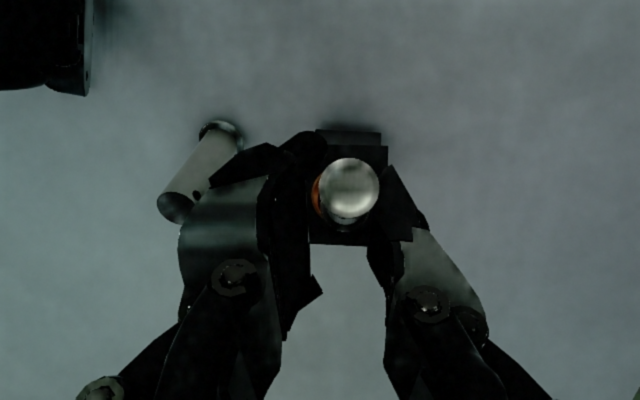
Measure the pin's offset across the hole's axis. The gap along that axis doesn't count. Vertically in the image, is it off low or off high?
Low
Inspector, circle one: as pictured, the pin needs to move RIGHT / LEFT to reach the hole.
Left
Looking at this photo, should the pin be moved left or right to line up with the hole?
It should be moved left.
